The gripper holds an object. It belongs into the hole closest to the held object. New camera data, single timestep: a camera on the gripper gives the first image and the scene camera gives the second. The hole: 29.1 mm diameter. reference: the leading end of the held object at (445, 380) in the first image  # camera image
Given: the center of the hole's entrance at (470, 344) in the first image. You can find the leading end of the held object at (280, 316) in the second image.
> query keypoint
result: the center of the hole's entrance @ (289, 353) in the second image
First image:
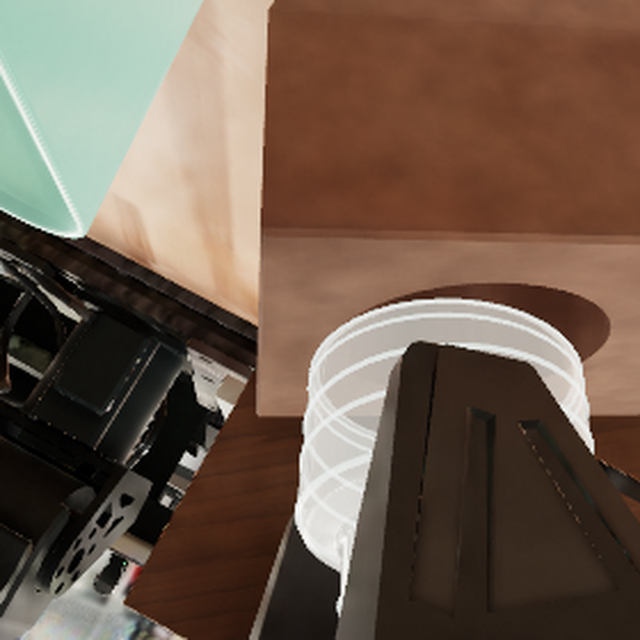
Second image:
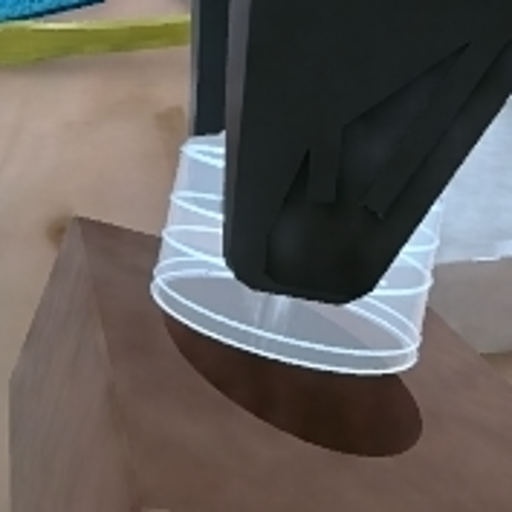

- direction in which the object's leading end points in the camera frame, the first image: [0.03, -0.70, 0.71]
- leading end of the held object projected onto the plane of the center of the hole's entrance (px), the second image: (266, 349)
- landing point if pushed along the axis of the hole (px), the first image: (442, 344)

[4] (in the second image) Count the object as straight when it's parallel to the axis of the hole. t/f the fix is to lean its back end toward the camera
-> true

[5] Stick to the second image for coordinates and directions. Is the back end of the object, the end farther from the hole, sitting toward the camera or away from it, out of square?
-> Away from it

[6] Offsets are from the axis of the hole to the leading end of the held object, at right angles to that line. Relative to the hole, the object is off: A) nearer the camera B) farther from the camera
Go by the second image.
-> A
